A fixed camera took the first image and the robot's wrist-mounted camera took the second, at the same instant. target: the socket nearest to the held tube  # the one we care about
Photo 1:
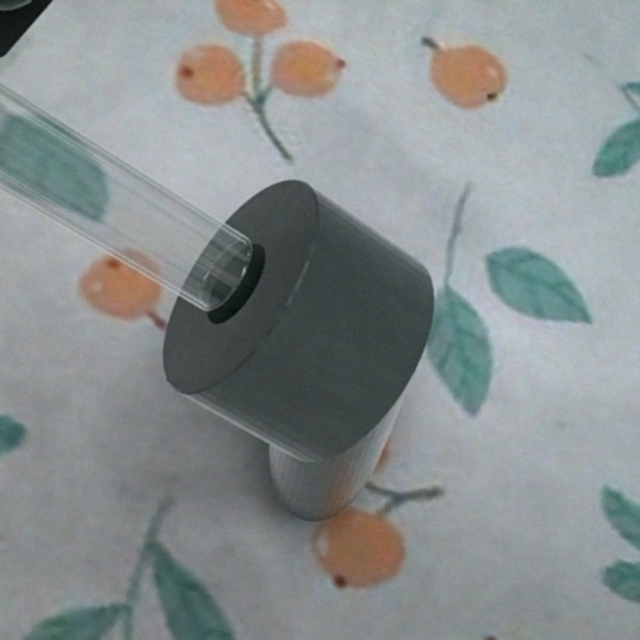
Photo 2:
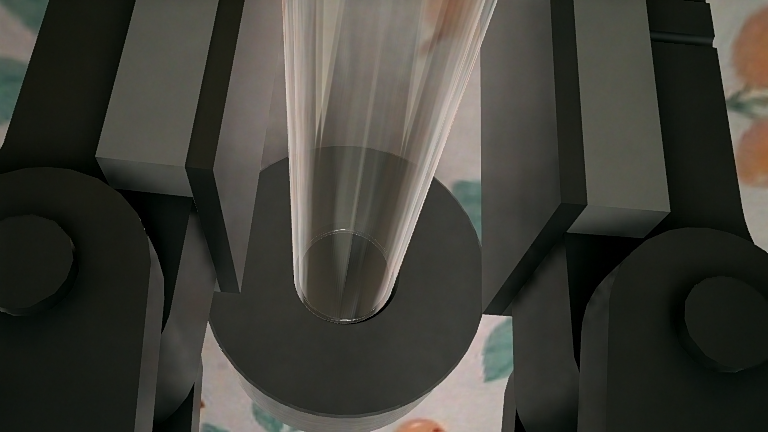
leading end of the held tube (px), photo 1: (225, 274)
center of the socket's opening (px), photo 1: (235, 283)
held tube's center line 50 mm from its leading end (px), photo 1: (42, 162)
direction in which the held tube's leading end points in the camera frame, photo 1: [0.76, 0.47, 0.46]
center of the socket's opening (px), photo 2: (346, 271)
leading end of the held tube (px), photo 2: (344, 275)
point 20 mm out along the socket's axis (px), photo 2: (352, 239)
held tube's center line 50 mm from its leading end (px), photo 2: (360, 166)
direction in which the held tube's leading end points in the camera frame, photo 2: [-0.09, 0.37, 0.92]
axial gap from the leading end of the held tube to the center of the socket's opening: 4.3 mm
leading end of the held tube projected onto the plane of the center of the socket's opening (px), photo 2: (343, 281)
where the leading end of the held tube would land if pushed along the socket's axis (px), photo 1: (240, 283)
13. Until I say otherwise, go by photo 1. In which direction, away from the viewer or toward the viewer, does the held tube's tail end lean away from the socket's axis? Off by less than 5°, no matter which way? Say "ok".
ok
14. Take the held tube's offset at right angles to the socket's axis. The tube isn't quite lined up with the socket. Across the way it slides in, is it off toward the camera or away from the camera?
toward
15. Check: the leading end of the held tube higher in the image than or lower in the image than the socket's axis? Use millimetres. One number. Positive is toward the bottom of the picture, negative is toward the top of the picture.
-0.6
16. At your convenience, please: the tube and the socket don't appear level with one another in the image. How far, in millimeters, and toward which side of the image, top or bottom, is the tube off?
Toward the top, 0.6 mm
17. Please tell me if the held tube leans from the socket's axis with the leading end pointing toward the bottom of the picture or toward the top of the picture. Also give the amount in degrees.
up, 1°
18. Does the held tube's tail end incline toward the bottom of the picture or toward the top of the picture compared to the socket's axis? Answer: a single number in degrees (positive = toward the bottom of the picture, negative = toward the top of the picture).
1
